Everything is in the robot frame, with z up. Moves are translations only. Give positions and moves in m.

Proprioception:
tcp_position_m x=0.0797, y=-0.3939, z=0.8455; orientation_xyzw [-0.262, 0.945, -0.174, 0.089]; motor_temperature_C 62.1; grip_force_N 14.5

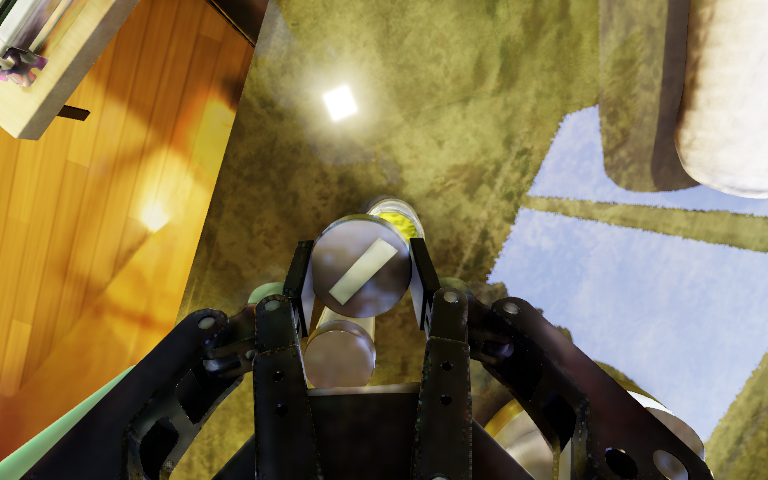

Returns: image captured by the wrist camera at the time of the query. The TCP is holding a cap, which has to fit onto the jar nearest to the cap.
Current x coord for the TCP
0.0797
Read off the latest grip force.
14.5 N
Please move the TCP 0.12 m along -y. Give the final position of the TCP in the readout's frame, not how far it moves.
x=0.0797, y=-0.5139, z=0.8455
